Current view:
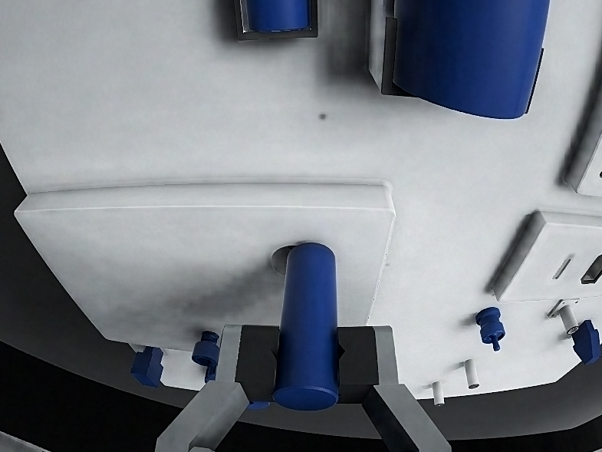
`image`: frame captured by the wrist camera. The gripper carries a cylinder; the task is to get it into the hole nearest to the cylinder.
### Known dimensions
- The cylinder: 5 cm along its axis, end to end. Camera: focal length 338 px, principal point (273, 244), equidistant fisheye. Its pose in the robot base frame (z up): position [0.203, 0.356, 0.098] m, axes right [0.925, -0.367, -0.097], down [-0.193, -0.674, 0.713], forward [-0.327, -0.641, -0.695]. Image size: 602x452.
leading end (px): (311, 259)
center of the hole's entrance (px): (295, 262)
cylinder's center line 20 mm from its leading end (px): (309, 306)
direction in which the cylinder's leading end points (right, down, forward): [0.10, -0.67, 0.74]
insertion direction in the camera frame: [0.10, -0.71, 0.69]
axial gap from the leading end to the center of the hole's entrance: 2 mm
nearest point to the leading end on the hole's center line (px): (294, 266)
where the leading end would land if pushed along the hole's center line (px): (311, 255)

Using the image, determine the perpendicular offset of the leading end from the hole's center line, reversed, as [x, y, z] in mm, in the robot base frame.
[-6.6, -1.9, 0.0]

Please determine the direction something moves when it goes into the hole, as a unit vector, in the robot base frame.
[0.00, 0.00, -1.00]

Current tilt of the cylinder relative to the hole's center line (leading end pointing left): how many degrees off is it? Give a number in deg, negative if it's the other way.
0

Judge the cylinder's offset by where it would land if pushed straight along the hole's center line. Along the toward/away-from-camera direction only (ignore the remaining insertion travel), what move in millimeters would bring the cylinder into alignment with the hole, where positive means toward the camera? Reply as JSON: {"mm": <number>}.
{"mm": -4}

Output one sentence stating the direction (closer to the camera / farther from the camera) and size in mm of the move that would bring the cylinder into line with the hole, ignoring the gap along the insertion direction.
Move it 4 mm farther from the camera.

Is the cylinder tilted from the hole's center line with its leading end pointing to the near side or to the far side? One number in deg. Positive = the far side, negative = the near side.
4

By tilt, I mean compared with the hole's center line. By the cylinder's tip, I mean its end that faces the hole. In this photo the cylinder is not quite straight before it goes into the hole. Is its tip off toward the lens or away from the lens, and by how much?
Away from the lens, 4°

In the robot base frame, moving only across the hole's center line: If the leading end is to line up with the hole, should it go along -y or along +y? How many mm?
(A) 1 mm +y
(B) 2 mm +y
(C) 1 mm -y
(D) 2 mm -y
D
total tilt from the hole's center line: 4 degrees
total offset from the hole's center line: 7 mm
